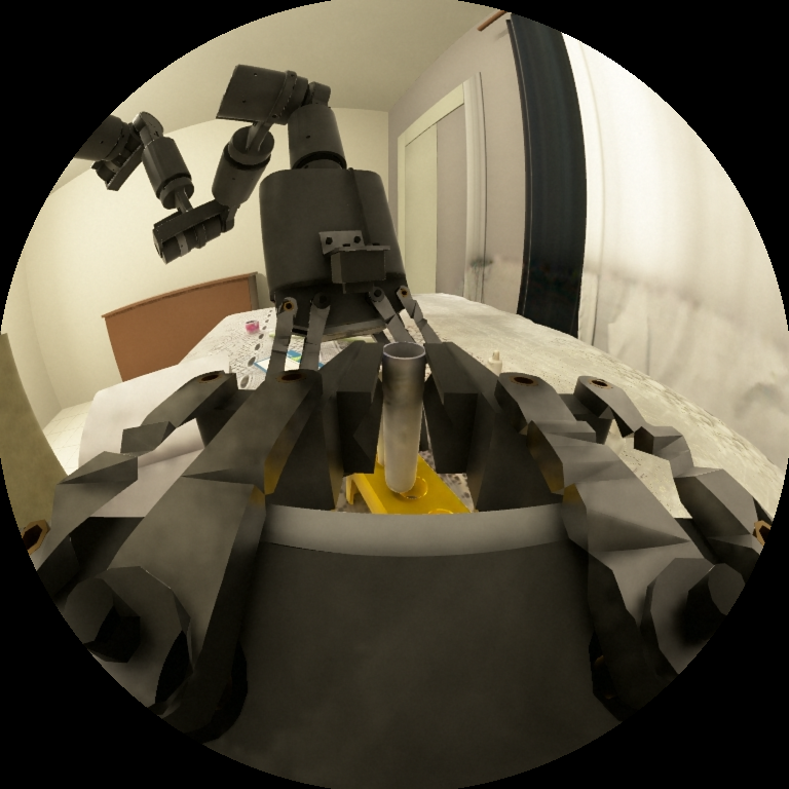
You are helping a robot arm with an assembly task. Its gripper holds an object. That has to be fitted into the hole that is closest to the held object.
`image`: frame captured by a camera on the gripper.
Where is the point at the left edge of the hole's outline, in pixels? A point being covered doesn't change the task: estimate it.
(397, 486)

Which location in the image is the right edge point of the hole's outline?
(427, 487)

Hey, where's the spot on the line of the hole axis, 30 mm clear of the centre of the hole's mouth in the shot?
(415, 443)

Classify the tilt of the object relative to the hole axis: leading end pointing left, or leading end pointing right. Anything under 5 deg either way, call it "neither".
neither

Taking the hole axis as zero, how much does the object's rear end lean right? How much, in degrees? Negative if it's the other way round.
1

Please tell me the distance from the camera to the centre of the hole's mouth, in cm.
15.0 cm

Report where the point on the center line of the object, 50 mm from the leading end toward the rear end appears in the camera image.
(402, 407)

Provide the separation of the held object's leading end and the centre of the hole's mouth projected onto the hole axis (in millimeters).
1 mm

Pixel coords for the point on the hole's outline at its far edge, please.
(412, 476)

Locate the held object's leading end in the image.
(400, 484)

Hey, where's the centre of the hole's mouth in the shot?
(412, 486)

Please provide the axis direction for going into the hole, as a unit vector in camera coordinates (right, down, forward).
[0.00, 0.88, 0.48]

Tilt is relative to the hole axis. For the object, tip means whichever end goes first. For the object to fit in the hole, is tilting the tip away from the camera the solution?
No

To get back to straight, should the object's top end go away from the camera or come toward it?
Away
